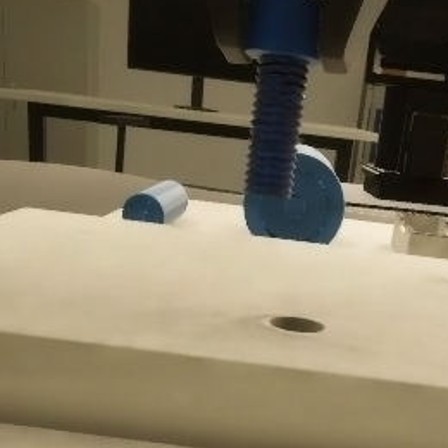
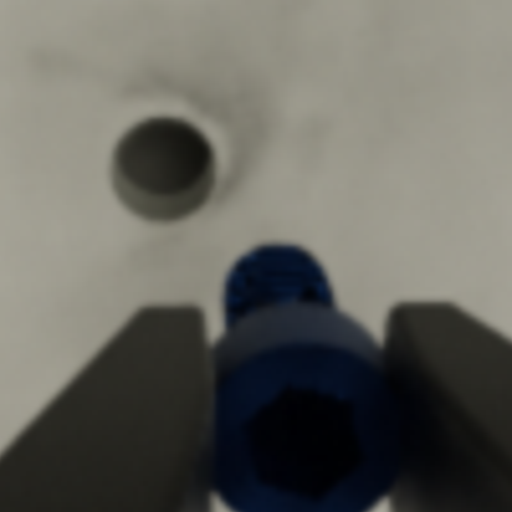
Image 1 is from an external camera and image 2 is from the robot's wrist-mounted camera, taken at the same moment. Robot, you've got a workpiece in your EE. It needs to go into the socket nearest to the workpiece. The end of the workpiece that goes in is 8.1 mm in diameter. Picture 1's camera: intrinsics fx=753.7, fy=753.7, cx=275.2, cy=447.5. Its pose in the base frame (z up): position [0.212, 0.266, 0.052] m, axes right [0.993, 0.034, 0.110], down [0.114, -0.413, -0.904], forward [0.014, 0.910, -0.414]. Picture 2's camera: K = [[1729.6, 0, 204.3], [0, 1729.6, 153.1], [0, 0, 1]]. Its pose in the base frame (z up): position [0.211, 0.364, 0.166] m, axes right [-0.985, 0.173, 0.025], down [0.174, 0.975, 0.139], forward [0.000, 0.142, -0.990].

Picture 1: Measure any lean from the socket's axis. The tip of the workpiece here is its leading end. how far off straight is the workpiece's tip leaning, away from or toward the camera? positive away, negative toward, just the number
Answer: -6°

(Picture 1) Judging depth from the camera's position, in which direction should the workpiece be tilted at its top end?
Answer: Toward the camera's position

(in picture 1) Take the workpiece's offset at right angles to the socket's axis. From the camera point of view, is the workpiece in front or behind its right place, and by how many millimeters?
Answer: Behind, 8.1 mm

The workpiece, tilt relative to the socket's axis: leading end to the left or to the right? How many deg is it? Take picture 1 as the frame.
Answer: Left, 1 deg

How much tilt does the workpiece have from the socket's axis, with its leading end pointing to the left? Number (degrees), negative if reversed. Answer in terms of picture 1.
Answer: 1
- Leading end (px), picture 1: (267, 195)
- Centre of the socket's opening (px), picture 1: (296, 323)
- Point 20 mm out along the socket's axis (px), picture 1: (313, 195)
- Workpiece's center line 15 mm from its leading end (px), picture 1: (279, 94)
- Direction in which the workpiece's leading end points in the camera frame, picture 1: [-0.14, 0.94, 0.32]
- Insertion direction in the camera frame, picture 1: [-0.11, 0.90, 0.41]
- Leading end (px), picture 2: (276, 292)
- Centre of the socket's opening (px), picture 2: (163, 169)
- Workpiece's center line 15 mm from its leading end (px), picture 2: (289, 364)
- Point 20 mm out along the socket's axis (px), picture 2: (163, 209)
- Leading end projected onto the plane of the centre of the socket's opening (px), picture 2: (262, 246)
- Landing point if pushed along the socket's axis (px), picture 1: (255, 306)
